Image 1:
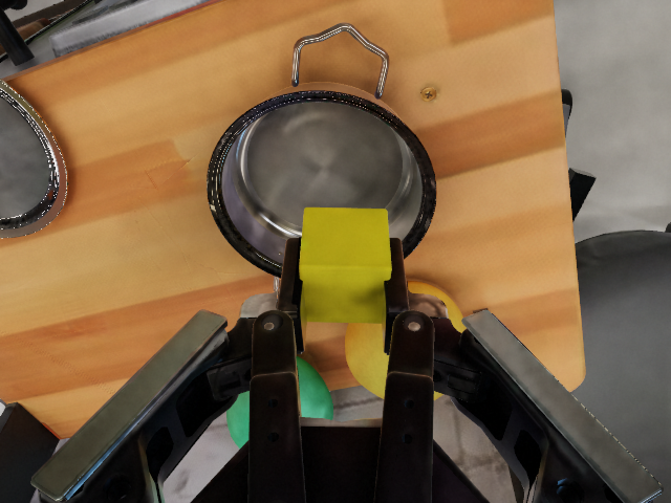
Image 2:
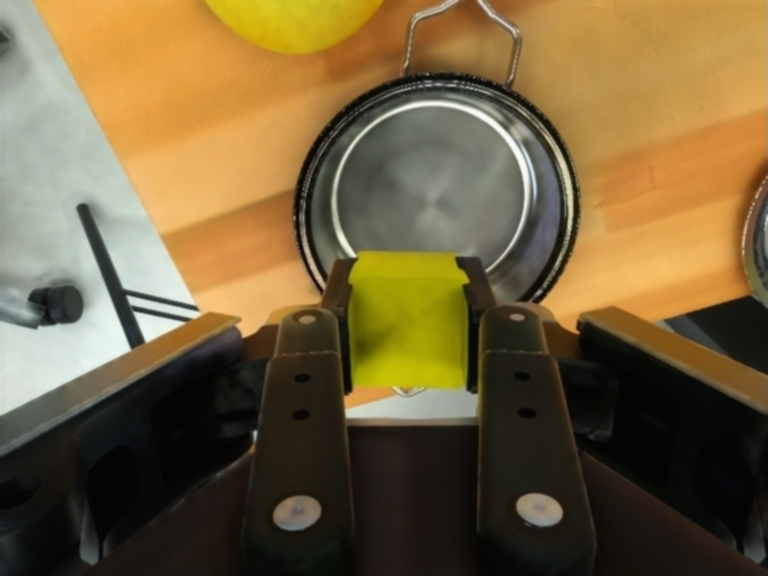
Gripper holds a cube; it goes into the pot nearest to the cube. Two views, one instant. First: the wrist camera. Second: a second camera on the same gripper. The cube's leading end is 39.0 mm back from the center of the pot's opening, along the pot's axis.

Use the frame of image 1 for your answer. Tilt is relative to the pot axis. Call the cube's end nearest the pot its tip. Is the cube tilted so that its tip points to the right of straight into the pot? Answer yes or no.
no
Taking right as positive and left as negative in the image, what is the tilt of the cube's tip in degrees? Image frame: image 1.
-2°
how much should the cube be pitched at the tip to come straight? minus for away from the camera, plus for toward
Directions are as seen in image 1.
-7°
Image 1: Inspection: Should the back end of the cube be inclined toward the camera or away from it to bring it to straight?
The back end should be inclined 7° toward the camera.
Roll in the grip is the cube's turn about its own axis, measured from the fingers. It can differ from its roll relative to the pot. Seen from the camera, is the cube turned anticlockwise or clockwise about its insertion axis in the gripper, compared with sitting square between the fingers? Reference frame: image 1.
Clockwise
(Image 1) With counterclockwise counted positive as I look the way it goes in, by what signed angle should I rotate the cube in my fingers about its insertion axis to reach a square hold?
2°
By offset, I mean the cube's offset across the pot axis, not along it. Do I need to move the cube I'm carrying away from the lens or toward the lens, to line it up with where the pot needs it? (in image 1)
I need to move it away from the lens.
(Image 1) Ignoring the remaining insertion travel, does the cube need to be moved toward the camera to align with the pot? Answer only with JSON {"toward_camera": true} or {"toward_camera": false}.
{"toward_camera": false}
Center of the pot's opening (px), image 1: (320, 201)
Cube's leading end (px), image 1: (344, 236)
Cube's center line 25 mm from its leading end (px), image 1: (344, 288)
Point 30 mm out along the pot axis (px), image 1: (316, 243)
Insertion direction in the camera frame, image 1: [0.04, -0.62, 0.78]
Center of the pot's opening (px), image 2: (436, 225)
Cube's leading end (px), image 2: (406, 299)
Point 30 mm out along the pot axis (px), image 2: (443, 255)
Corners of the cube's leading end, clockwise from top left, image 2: (357, 250), (458, 252), (453, 346), (357, 344)
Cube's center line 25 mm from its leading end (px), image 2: (407, 329)
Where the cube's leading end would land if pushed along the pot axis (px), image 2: (403, 253)
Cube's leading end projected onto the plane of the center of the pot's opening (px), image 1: (346, 181)
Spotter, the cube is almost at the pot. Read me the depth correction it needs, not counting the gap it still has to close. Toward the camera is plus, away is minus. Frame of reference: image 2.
+8.6 mm
